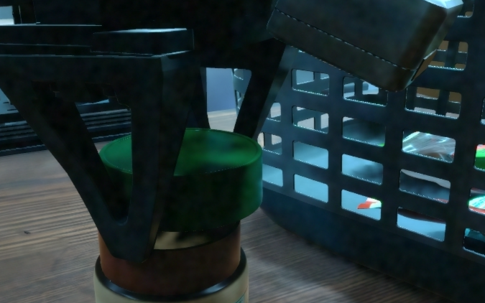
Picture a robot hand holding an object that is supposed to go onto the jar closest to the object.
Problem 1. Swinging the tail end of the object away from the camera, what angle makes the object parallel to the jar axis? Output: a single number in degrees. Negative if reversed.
-1
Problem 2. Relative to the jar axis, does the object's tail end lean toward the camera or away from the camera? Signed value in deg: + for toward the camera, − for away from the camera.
-1
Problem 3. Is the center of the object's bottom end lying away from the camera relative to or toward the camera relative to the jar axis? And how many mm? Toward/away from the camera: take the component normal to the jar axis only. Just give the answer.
away, 3 mm
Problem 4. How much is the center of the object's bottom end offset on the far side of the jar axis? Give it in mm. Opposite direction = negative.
+3
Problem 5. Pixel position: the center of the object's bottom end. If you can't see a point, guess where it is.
(183, 196)
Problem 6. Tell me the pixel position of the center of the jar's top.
(170, 216)
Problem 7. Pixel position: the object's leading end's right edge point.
(261, 193)
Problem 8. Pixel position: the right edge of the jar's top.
(241, 212)
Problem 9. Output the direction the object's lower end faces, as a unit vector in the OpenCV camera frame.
[0.01, 0.93, 0.36]
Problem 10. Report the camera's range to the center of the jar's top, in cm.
21.2 cm
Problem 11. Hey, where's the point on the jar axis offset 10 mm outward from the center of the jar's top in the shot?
(168, 193)
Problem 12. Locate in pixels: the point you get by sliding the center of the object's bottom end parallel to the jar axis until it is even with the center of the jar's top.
(183, 212)
